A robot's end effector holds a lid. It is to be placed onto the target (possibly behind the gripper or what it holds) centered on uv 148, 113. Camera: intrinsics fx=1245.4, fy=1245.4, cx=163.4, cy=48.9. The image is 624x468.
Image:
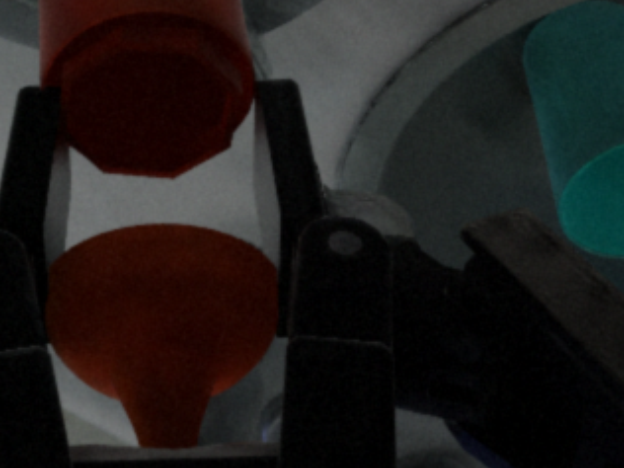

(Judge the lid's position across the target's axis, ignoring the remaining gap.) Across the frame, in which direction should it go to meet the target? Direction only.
left

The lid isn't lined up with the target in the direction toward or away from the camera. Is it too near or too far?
Too far

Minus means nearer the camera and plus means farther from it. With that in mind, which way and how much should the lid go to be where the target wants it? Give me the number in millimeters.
-11.1 mm

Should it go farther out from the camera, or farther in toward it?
Farther in toward the camera, 11.1 mm.

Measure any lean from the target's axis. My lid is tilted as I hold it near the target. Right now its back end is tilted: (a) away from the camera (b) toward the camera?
a
